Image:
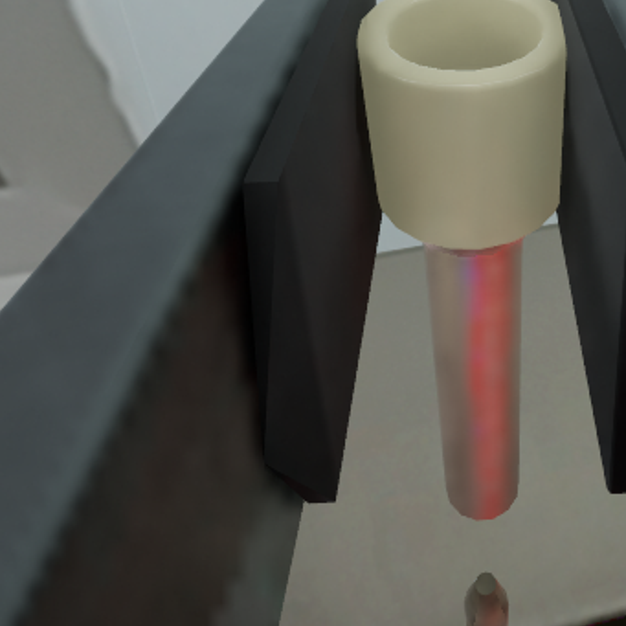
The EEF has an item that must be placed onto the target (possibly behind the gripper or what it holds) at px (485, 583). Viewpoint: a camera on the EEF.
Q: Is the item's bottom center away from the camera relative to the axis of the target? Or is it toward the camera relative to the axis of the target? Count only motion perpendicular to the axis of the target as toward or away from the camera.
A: away
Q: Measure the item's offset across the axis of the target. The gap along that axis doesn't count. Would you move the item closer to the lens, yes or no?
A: Yes
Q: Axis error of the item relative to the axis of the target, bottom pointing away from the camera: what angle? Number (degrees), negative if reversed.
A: -6
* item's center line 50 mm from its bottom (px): [474, 277]
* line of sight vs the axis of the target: 17°
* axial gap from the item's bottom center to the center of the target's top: 33.8 mm
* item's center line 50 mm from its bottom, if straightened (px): [477, 311]
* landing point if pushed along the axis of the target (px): [484, 556]
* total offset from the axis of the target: 4.7 mm
